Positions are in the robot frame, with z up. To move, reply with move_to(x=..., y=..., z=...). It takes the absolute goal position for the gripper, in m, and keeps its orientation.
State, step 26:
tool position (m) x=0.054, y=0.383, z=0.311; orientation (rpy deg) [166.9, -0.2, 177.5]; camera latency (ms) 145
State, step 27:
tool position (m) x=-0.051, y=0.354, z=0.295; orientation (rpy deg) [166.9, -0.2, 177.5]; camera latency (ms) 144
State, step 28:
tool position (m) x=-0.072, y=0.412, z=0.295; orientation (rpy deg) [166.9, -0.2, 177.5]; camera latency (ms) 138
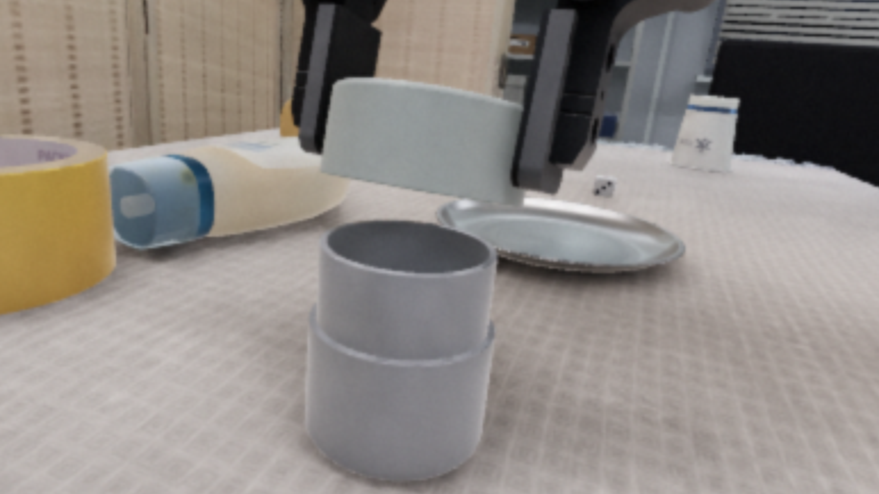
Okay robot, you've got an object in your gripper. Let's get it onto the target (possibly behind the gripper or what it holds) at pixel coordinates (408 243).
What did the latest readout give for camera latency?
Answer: 138 ms
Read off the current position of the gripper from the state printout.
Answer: x=-0.072, y=0.412, z=0.295
